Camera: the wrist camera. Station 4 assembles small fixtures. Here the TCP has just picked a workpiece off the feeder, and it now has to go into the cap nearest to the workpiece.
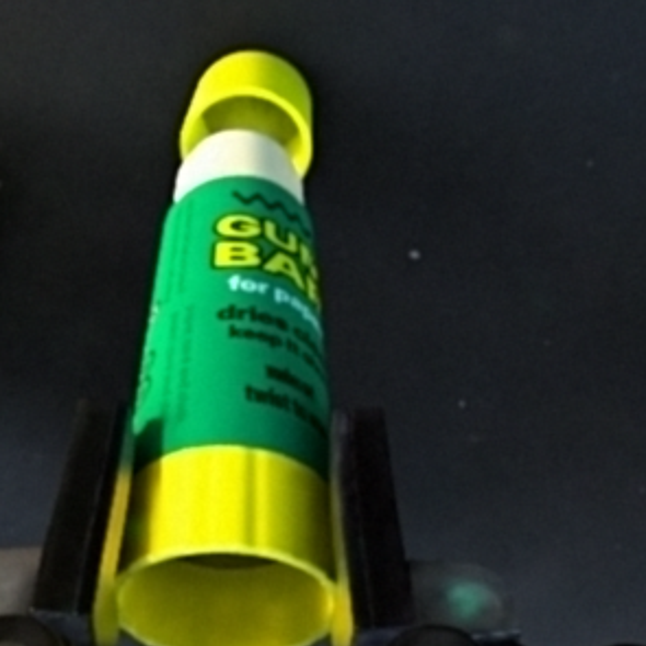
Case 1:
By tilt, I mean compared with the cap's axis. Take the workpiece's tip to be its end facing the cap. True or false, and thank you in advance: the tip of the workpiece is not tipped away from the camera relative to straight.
True
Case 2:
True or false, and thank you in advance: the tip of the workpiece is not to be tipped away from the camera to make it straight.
False
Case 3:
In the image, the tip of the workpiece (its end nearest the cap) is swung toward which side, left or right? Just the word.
left
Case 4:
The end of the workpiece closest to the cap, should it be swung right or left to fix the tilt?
It should be swung right.
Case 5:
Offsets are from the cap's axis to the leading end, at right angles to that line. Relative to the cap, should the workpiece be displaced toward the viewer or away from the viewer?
Toward the viewer
